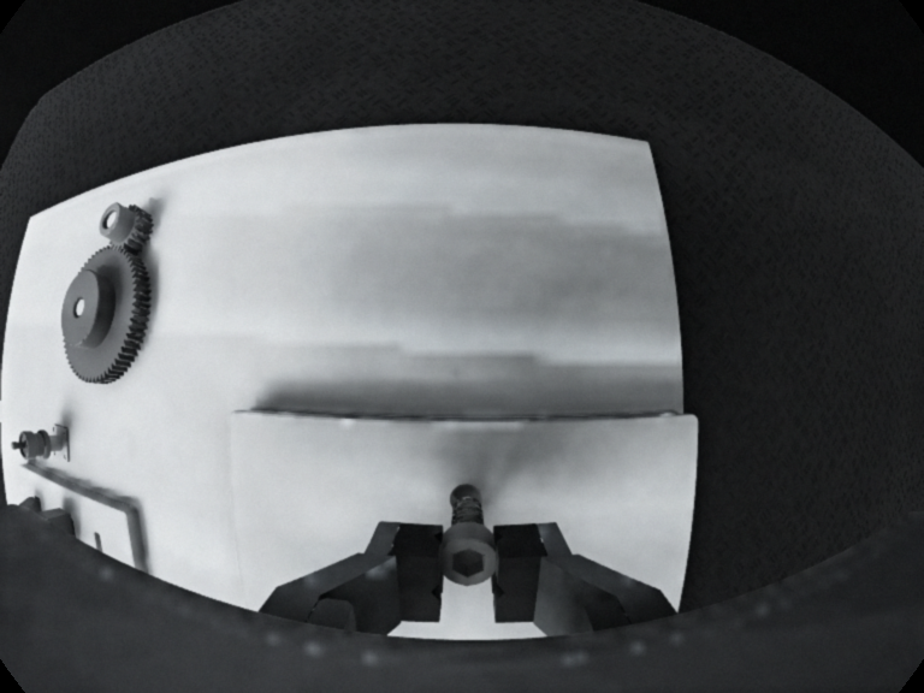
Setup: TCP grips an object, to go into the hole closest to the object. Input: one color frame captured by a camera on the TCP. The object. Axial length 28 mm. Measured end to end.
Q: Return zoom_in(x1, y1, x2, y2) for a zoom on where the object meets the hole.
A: zoom_in(410, 450, 540, 580)
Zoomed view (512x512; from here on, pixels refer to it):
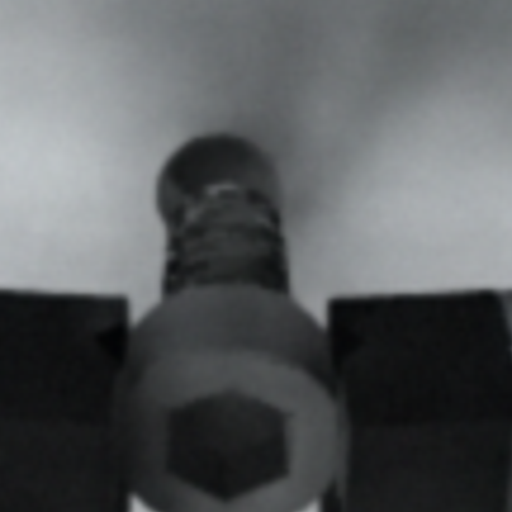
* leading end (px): (225, 233)
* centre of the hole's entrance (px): (220, 194)
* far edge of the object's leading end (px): (229, 284)
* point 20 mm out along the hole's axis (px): (224, 279)
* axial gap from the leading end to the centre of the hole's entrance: 2.4 mm
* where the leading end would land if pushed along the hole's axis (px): (225, 224)
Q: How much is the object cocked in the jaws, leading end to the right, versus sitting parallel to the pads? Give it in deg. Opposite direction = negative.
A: 0
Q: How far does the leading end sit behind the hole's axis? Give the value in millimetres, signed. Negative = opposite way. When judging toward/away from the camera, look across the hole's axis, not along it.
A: +2.3
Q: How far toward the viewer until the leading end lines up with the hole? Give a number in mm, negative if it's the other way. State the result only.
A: +2.3
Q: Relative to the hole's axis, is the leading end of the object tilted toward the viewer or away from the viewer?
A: toward
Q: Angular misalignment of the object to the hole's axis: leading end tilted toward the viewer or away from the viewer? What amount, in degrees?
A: toward, 9°
